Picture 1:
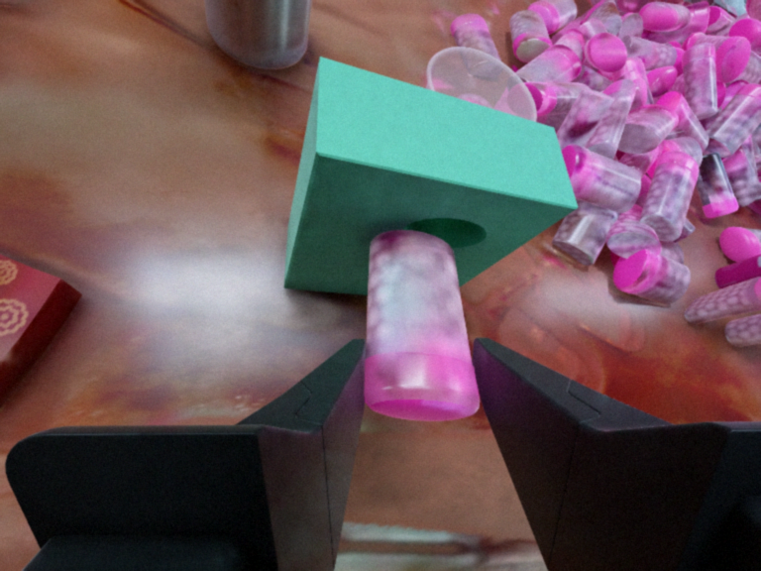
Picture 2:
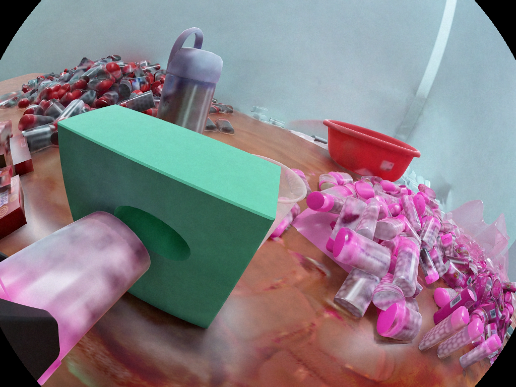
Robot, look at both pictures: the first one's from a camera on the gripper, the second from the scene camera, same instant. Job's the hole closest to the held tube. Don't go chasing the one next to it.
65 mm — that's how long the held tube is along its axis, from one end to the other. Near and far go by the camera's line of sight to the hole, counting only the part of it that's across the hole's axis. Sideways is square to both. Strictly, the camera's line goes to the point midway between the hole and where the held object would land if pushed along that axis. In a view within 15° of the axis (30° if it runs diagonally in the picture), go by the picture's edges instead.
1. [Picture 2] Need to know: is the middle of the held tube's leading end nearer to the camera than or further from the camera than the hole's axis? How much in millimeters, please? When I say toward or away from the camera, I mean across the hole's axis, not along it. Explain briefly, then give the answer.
Picture 2: leading end at (118, 237), hole at (148, 232)
Picture 1: leading end at (413, 247), hole at (446, 233)
Let g be the gap along the axis, d the offset away from picture 2's camera, and s the offset downward in picture 2
s ≈ -7.7 mm
In picture 2 it looks 10.0 mm out along the axis: 0.83 g + 0.55 d + 0.03 s = 10.0
In picture 1 it looks -13.4 mm across the axis (right is positive): -0.88 d + 0.48 s = -13.4
Solving: g = 5.0 mm, d = 11.0 mm
Final answer: Further, 11.0 mm
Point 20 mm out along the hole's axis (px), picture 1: (452, 278)
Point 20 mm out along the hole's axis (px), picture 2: (119, 271)
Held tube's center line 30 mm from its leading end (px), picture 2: (62, 277)
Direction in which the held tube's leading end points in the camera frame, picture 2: [0.17, -0.28, 0.94]
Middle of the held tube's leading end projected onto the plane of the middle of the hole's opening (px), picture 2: (125, 230)
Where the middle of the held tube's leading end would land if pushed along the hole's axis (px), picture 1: (412, 236)
